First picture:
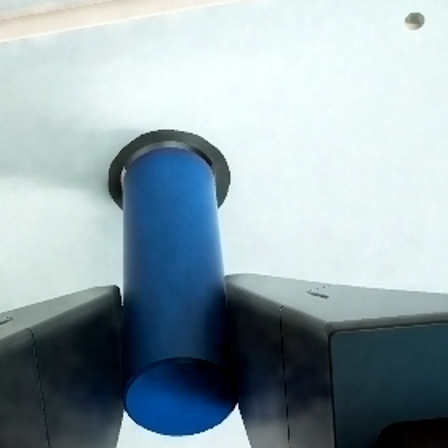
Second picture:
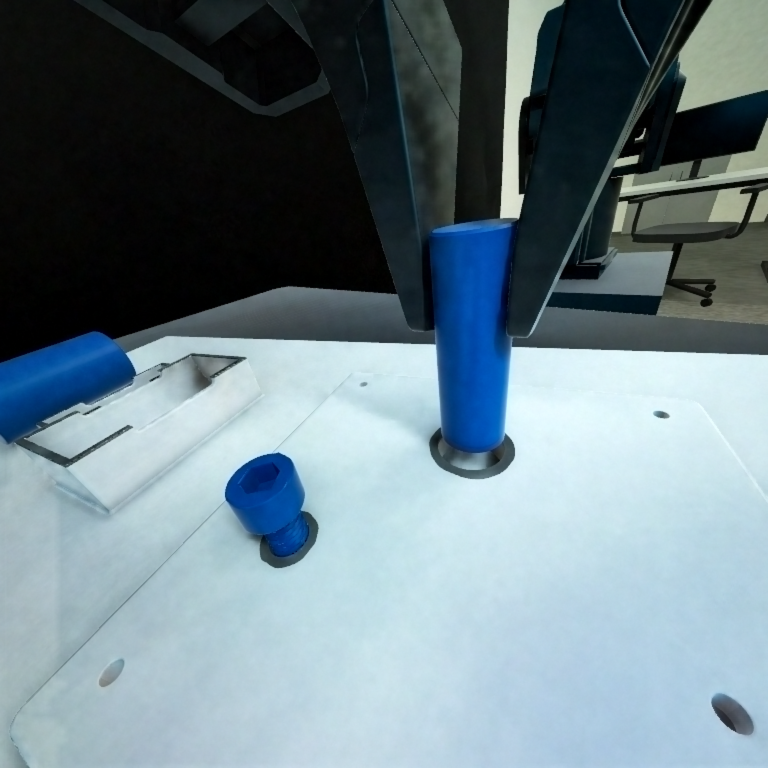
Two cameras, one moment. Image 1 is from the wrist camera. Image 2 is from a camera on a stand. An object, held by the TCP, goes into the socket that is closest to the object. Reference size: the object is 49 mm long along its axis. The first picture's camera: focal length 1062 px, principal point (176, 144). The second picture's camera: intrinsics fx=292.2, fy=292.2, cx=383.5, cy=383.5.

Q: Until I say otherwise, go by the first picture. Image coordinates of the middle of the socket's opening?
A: (168, 180)
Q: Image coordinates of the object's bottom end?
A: (168, 182)
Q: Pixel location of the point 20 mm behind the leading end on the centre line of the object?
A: (172, 258)
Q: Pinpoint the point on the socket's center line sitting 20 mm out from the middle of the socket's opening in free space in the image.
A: (171, 254)
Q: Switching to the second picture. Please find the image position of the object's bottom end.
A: (472, 432)
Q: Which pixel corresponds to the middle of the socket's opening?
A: (470, 445)
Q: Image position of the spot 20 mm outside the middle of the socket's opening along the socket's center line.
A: (469, 381)
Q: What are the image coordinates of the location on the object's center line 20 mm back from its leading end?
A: (472, 367)
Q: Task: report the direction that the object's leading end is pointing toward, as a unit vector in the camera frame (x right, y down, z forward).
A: [0.15, 0.84, 0.51]
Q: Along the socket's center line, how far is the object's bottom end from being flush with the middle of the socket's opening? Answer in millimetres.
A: 3.0 mm
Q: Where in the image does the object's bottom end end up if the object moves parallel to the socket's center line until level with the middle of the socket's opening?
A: (472, 441)
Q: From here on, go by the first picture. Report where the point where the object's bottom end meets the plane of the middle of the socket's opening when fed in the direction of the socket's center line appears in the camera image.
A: (168, 172)
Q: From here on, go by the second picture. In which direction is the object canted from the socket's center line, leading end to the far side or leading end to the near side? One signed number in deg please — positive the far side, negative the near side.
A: +0.4
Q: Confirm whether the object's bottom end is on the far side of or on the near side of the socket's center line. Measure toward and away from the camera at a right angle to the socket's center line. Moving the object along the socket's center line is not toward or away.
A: Far side
